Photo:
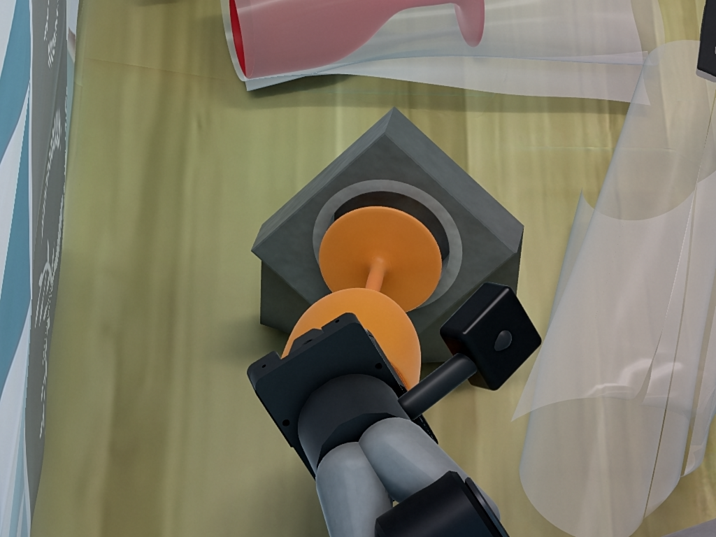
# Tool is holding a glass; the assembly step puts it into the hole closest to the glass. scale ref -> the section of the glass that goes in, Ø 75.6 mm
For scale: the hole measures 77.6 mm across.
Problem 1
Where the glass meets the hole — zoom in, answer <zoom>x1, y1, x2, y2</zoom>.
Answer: <zoom>250, 120, 510, 380</zoom>
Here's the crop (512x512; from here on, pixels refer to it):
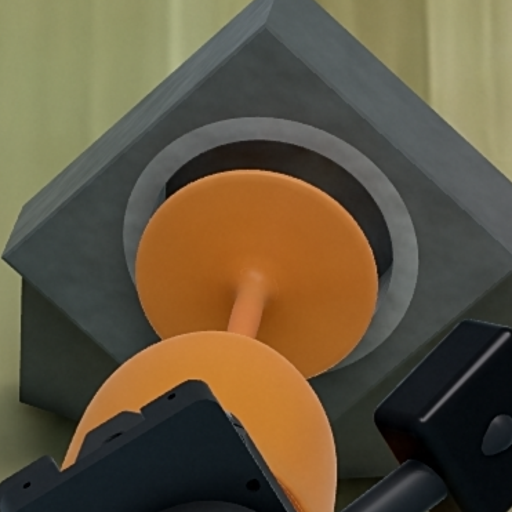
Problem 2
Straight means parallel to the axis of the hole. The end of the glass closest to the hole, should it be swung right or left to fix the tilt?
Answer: It should be swung right.
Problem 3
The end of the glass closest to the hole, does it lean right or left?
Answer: It leans left.
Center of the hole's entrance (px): (270, 249)
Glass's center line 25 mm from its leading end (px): (246, 315)
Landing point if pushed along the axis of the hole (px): (264, 255)
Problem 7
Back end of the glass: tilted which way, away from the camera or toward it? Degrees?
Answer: Toward the camera, 2°
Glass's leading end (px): (256, 276)
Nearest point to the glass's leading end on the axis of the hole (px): (262, 270)
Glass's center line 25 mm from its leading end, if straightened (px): (242, 317)
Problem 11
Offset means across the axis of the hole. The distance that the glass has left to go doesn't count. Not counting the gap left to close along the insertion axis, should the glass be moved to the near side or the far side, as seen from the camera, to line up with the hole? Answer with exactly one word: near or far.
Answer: near
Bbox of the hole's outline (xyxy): [148, 139, 392, 356]
